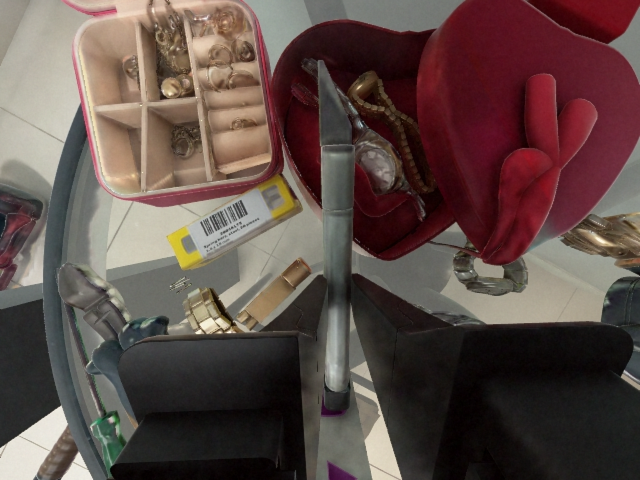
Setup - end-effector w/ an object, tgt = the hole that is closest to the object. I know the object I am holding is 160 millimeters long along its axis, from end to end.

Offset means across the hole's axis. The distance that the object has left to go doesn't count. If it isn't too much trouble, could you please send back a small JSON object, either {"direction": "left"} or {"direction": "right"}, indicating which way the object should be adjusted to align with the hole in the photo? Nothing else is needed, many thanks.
{"direction": "left"}
